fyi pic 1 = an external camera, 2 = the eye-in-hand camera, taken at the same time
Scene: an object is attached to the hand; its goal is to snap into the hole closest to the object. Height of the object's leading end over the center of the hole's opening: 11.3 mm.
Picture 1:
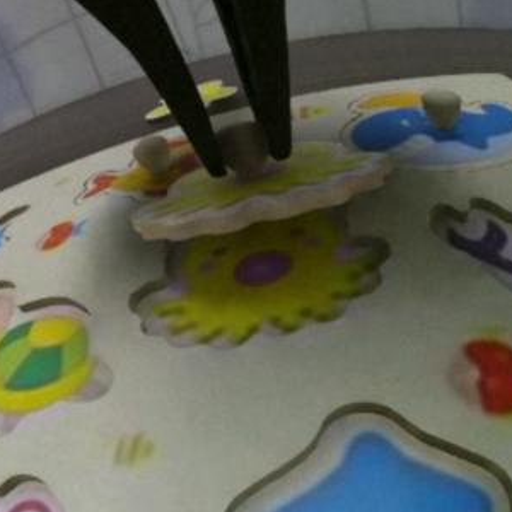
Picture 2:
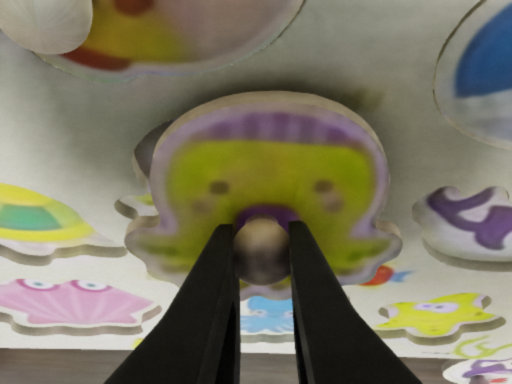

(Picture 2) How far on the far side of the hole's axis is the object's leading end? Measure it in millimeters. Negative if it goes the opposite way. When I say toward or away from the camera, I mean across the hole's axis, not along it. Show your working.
Picture 2: leading end at (265, 213), hole at (241, 195)
Picture 1: leading end at (259, 187), hole at (254, 256)
Let g be the gap along the axis, d the offset away from picture 2's camera, and s the offset to the right in picture 2
s ≈ 5.3 mm
In picture 2 it looks 3.8 mm out along the axis: 0.85 g + 0.53 d - 0.01 s = 3.8
In picture 1 it looks 15.4 mm out along the axis: 0.79 g - 0.61 d - 0.03 s = 15.4
Solving: g = 11.3 mm, d = -10.9 mm
So: -10.9

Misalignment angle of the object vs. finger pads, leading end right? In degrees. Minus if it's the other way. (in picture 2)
0

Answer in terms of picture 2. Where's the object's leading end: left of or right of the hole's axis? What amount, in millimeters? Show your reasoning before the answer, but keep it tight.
Leading end at (265, 213), hole at (241, 195)
Gap along the axis ≈ 11.3 mm
Pushed straight in, it lands at (264, 169)
Its miss has a component of 23.3 px right
Scale that way ≈ 4.36 px/mm
Offset = 23.3 / 4.36 = 5.3 mm
So: right, 5.3 mm

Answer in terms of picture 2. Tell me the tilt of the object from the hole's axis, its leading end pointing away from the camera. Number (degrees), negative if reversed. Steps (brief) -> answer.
If it were straight, the object would be seen about 60° from end-on
It's seen about 45° from end-on
Its rear end leans 60 - 45 = 15° closer to the camera, so its leading end points farther from the camera
So: 15

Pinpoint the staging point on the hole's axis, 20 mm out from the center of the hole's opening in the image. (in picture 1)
(231, 182)

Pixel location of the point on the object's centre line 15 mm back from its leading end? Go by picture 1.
(240, 126)

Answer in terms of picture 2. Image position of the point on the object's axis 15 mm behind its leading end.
(267, 268)

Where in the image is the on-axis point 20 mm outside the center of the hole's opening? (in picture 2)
(241, 272)

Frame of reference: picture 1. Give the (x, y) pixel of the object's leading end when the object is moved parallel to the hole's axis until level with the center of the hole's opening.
(269, 225)
